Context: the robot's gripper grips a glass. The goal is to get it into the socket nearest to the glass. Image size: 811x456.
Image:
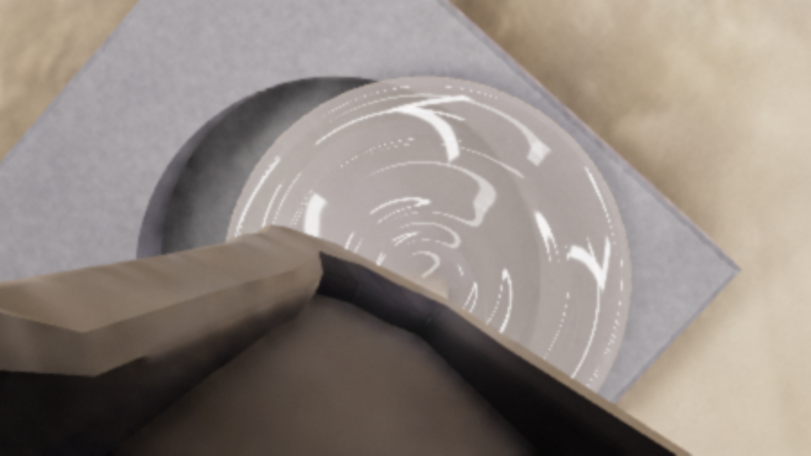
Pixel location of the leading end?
(426, 278)

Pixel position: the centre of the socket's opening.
(336, 279)

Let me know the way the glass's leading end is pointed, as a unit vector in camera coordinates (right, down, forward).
[0.06, -0.09, 0.99]

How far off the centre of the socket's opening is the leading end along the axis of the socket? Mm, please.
Unclear when looking along the axis: roughly 0 to 24 mm. A look from the side would help.

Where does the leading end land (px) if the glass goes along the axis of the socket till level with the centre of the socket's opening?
(427, 275)

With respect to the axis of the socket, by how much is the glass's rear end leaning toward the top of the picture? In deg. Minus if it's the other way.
0

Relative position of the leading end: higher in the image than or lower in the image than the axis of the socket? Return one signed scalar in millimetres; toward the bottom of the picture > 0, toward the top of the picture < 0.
-1.0

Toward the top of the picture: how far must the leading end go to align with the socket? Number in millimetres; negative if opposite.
-1.0

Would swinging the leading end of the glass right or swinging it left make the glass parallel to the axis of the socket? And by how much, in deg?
1° left

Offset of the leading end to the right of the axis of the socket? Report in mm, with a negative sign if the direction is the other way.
16.0

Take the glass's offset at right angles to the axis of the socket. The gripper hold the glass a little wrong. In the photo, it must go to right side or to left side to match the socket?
Left side

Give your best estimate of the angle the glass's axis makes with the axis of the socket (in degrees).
1
